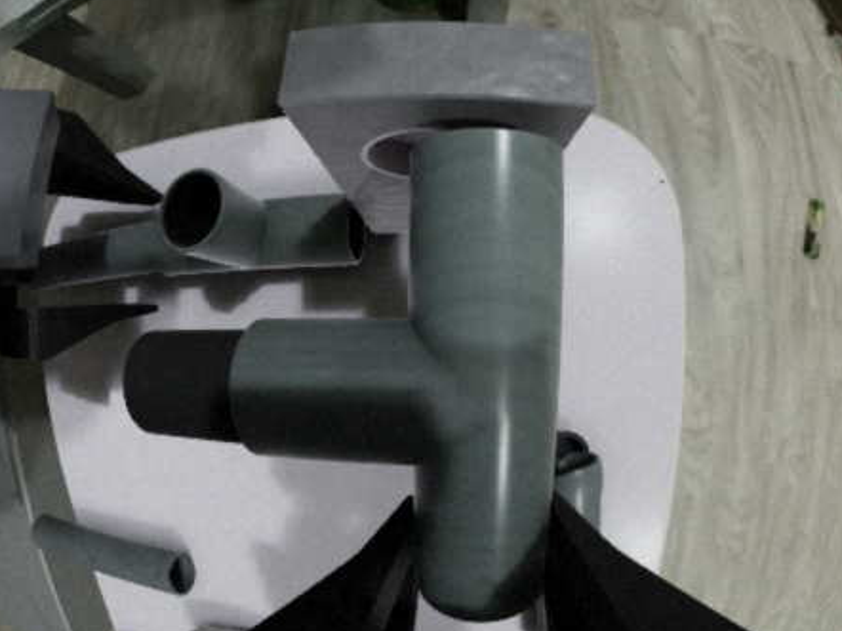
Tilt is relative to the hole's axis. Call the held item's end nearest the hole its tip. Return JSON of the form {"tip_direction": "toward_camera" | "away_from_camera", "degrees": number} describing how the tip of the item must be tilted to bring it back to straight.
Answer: {"tip_direction": "away_from_camera", "degrees": 6.7}
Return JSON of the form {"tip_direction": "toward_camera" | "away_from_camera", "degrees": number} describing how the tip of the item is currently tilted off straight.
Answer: {"tip_direction": "toward_camera", "degrees": 6.7}
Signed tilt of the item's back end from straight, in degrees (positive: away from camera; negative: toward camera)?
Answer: +6.7°
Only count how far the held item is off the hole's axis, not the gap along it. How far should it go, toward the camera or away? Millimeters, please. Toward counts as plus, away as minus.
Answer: -18 mm
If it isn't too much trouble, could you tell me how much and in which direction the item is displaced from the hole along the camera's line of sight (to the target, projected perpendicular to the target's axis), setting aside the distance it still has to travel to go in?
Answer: 18 mm toward the camera
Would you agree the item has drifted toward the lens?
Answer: Yes
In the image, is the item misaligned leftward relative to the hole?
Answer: No
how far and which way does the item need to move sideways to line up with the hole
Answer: 12 mm left
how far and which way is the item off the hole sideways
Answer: 12 mm right
